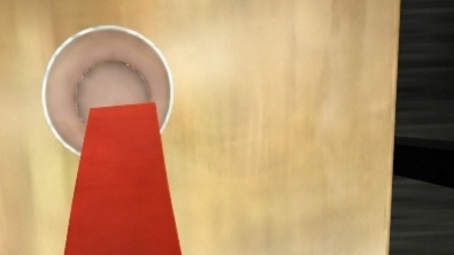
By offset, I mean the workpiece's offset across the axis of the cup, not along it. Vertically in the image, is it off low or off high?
Low
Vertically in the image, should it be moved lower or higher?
Higher
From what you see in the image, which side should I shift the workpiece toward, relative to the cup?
The left
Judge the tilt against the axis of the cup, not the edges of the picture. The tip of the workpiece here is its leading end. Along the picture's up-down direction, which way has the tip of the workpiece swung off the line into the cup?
Upward
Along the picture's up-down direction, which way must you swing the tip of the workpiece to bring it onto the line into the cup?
Downward
